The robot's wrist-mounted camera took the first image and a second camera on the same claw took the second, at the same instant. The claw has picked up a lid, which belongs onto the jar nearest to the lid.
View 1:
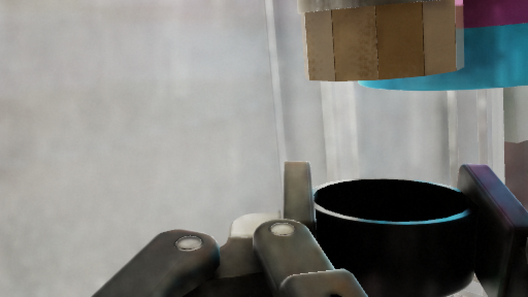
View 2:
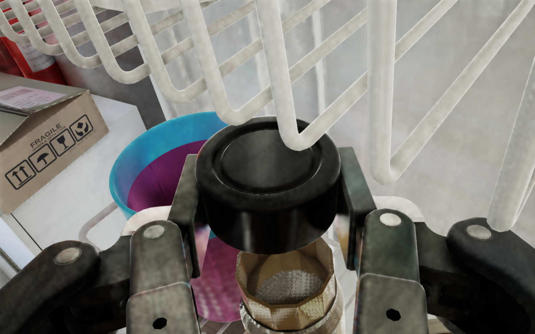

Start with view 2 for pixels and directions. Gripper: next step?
Tilt the lid's back end 3.8° left, pivoting on its leading end. Shift the lid 1.8 mm to the near side. Then slide it straight on.
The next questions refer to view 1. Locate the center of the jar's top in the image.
(383, 72)
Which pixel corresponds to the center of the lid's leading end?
(389, 197)
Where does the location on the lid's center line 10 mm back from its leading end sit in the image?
(388, 234)
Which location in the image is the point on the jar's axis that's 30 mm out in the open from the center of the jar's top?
(388, 191)
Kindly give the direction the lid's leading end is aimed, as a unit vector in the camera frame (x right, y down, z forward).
[-0.02, -0.98, -0.20]
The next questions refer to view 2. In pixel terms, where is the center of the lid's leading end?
(270, 200)
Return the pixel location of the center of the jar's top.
(283, 262)
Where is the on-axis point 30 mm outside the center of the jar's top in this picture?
(273, 209)
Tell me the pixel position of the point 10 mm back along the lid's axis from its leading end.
(269, 178)
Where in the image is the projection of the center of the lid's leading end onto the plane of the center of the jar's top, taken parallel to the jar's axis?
(281, 259)
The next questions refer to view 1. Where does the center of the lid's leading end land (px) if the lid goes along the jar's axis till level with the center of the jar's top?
(384, 72)
